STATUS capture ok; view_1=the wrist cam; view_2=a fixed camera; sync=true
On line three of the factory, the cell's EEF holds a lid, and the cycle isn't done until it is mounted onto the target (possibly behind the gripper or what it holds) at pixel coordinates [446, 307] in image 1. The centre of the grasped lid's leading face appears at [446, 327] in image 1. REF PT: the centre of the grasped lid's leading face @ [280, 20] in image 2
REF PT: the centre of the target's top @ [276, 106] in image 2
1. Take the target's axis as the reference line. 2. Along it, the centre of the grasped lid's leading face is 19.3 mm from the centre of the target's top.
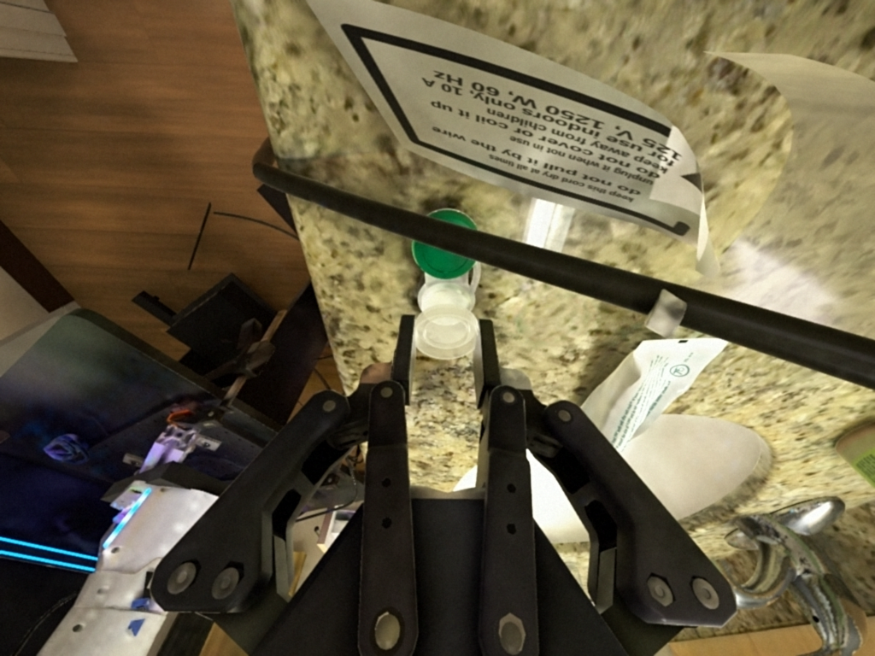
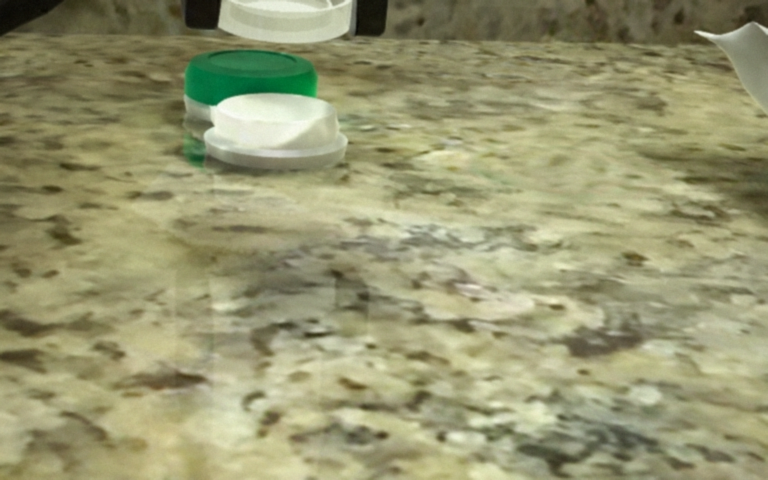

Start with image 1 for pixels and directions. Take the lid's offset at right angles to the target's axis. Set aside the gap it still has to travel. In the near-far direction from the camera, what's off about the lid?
It's too near the camera.
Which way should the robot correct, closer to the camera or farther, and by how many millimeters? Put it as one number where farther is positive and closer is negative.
+1.7 mm
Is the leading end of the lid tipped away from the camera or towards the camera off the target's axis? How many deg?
towards, 6°
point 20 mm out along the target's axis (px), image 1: [445, 331]
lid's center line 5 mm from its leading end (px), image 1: [446, 335]
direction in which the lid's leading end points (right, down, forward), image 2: [-0.09, 0.90, 0.44]
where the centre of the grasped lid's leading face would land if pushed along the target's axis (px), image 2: [277, 104]
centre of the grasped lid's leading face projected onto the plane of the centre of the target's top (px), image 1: [446, 305]
